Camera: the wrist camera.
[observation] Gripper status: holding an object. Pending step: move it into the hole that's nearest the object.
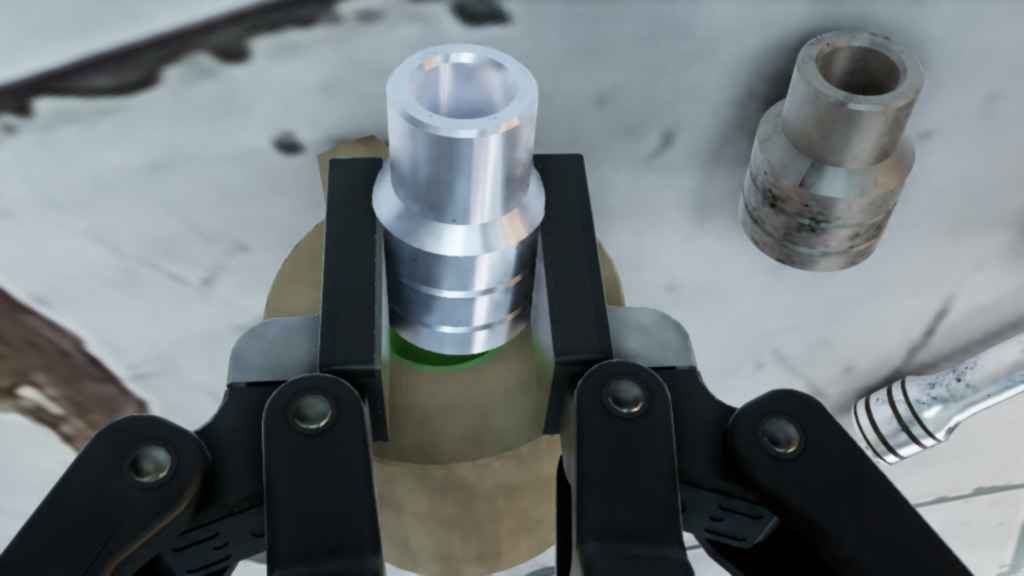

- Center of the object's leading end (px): (457, 295)
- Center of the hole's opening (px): (444, 303)
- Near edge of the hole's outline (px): (451, 365)
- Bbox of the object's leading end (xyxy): [378, 238, 536, 358]
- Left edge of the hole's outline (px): (369, 312)
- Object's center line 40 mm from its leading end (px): (462, 98)
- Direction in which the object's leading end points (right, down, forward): [-0.06, 0.66, 0.75]
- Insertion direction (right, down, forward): [0.02, 0.61, 0.79]
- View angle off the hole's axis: 37°
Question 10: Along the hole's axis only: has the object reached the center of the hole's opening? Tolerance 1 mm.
No
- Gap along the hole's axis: 12.6 mm
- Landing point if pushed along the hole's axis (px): (462, 338)
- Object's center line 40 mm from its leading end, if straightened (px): (437, 110)
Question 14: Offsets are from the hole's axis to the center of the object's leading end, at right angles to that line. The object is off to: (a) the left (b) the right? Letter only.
b
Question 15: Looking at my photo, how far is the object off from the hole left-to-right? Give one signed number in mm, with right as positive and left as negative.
+2.5 mm
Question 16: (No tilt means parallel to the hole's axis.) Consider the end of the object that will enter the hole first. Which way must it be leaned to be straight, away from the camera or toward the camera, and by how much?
Away from the camera, 3°
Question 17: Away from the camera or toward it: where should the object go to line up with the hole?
Away from it
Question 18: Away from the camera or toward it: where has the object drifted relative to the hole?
Toward it
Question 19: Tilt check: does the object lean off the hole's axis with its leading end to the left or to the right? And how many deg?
Left, 5°
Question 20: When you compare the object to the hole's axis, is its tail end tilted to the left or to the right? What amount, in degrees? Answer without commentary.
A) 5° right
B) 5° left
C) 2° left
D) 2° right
A
